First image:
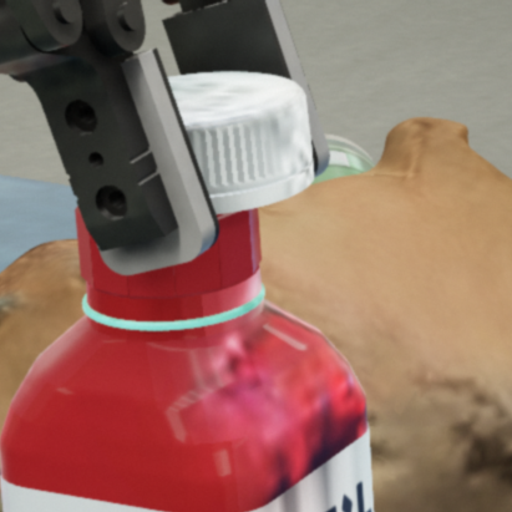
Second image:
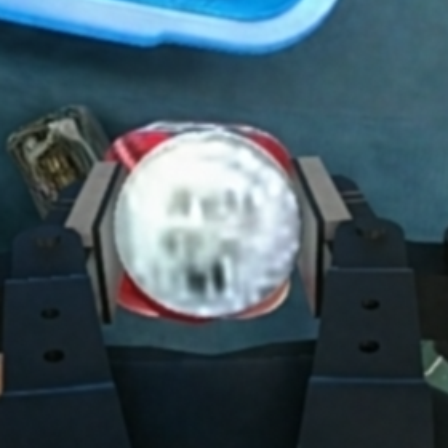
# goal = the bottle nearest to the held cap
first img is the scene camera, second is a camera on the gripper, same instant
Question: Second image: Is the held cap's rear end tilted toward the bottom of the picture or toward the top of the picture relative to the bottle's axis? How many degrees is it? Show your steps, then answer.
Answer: Leading end at (209, 215)
10 mm back along its center line: (209, 224)
If it were straight, that would be at (208, 223)
The difference has a component of 0.9 px toward the bottom of the picture
At about 4.5 px/mm, that's 0.9 / 4.5 = 0.2 mm
Its rear end leans asin(0.2 / 10) = 1° that way, so its leading end points toward the top of the picture
So: Down, 1 deg
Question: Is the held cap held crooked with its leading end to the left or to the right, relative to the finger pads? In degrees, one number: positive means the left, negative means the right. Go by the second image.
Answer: -1
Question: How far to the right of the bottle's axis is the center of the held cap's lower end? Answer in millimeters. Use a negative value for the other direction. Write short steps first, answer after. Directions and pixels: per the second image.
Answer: Leading end at (209, 215), bottle at (192, 258)
Gap along the axis ≈ 5.6 mm
Pushed straight on, it lands at (209, 211)
Its miss has a component of 17.5 px to the right
Scale that way ≈ 4.21 px/mm
Offset = 17.5 / 4.21 = 4.2 mm
So: 4.2
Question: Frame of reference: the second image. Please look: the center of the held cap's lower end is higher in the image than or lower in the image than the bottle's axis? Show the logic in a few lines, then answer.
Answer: Leading end at (209, 215), bottle at (192, 258)
Gap along the axis ≈ 5.6 mm
Pushed straight on, it lands at (209, 211)
Its miss has a component of 46.8 px toward the top of the picture
Scale that way ≈ 4.0 px/mm
Offset = 46.8 / 4.0 = 11.7 mm
So: Higher
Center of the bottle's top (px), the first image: (166, 201)
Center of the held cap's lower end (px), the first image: (206, 184)
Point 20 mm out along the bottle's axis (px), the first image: (158, 99)
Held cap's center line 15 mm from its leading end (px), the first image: (198, 106)
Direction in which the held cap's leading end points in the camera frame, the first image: [0.10, 0.95, 0.30]
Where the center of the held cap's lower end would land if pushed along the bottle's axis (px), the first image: (208, 213)
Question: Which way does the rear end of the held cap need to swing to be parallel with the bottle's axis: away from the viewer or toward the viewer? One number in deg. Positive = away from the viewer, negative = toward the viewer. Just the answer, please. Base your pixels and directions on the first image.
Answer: 0
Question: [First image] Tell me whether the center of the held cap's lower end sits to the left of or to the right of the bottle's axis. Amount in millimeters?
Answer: Right, 7.7 mm
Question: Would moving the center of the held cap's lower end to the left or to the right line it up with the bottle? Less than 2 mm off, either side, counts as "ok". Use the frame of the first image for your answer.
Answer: Left
